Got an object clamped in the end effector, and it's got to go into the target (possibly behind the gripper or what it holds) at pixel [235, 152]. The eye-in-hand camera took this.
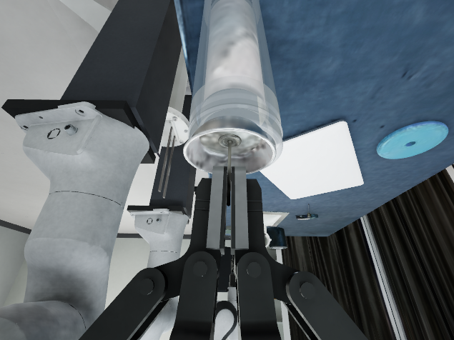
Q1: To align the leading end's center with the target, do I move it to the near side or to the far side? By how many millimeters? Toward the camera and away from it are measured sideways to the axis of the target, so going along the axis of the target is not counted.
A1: far side, 25 mm
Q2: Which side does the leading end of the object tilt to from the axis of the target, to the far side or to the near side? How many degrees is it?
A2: near side, 4°
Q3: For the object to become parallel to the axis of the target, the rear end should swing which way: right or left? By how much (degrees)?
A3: 0°
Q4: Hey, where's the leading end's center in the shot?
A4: (230, 133)
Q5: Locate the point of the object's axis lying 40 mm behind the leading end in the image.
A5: (228, 204)
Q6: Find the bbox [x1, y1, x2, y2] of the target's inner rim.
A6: [194, 125, 276, 172]
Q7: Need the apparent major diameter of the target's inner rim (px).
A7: 82 px
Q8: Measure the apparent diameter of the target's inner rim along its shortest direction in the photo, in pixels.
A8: 47 px
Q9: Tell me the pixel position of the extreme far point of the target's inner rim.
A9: (234, 172)
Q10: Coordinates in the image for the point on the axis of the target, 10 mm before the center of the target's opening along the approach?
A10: (235, 165)
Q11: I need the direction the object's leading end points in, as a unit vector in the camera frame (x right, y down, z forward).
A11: [0.02, -0.90, 0.44]
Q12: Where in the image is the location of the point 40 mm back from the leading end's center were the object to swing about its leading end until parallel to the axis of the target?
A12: (228, 202)
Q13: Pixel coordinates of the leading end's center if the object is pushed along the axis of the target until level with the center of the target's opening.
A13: (230, 126)
